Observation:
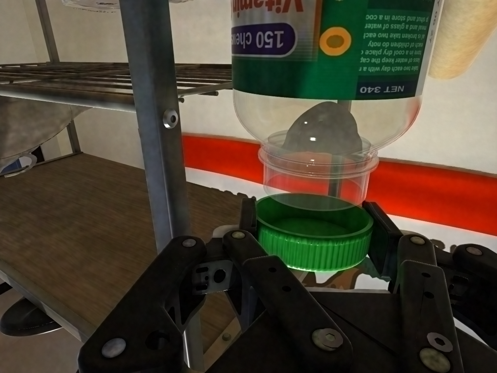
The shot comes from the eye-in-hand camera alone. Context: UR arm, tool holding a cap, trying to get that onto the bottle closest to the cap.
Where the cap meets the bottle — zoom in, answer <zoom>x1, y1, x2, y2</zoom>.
<zoom>210, 120, 440, 350</zoom>
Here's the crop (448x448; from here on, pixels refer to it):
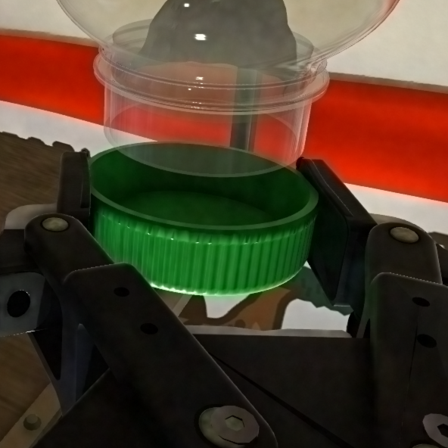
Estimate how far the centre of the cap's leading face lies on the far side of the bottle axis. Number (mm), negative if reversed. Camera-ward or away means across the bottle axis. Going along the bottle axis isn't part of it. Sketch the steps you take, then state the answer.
Leading end at (195, 177), bottle at (201, 132)
Gap along the axis ≈ 10.0 mm
Pushed straight on, it lands at (198, 142)
Its miss has a component of 10.1 px nearer to the camera
Scale that way ≈ 1.62 px/mm
Offset = 10.1 / 1.62 = 6.2 mm
Answer: -6.2
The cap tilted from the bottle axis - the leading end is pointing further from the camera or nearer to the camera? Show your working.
Leading end at (195, 177)
10 mm back along its center line: (192, 213)
If it were straight, that would be at (192, 211)
The difference has a component of 2.4 px nearer to the camera
At about 2.0 px/mm, that's 2.4 / 2.0 = 1.2 mm
Its rear end leans asin(1.2 / 10) = 7° that way, so its leading end points further from the camera
Answer: further
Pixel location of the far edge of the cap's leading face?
(198, 142)
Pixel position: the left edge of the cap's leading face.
(81, 165)
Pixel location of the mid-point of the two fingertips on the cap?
(184, 178)
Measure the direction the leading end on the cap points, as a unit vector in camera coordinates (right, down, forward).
[0.03, -0.95, -0.30]
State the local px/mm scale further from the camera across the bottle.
1.6
